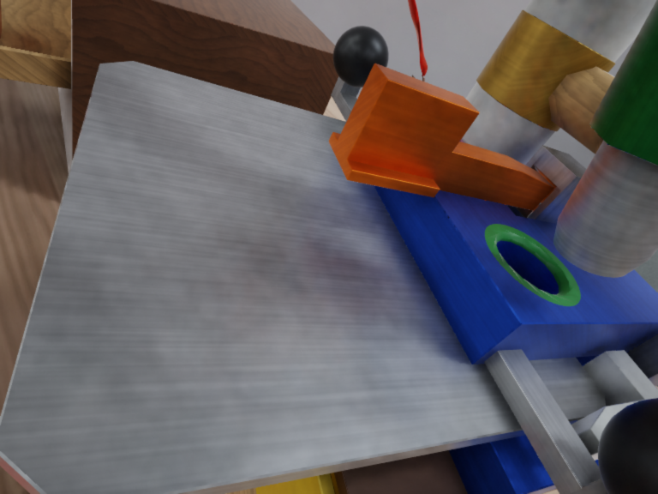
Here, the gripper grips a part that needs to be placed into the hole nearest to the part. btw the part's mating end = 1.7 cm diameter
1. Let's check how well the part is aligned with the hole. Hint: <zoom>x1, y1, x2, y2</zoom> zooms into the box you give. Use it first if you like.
<zoom>308, 110, 658, 460</zoom>
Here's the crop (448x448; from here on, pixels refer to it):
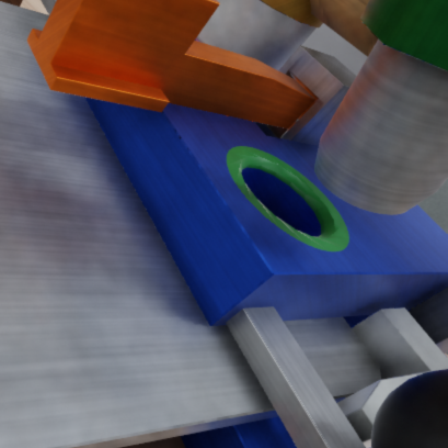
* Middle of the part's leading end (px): (360, 185)
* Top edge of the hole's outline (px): (246, 159)
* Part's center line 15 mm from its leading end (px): (416, 104)
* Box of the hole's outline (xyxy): [242, 158, 331, 235]
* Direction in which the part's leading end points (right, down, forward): [-0.13, 0.78, 0.61]
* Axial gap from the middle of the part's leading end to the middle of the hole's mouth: 1.26 cm
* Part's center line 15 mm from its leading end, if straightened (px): (444, 114)
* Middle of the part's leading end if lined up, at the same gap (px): (336, 147)
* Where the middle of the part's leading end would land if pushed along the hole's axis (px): (303, 234)
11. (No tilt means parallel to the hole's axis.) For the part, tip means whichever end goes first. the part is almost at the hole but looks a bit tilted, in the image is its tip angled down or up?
its tip is angled down.
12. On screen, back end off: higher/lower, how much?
Higher, 13°
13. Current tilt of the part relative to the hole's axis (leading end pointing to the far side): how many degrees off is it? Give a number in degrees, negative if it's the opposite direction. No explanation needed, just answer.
10
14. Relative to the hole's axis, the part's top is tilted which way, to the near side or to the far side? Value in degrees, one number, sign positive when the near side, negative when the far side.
10
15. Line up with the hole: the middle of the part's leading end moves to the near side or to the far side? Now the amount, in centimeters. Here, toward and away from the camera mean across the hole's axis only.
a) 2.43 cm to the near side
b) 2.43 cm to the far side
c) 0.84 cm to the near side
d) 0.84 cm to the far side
d
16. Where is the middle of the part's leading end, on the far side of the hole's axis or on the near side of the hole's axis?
Near side
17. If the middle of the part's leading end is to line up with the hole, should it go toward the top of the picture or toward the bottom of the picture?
Up
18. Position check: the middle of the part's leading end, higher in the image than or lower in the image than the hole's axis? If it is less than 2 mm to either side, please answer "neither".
Lower
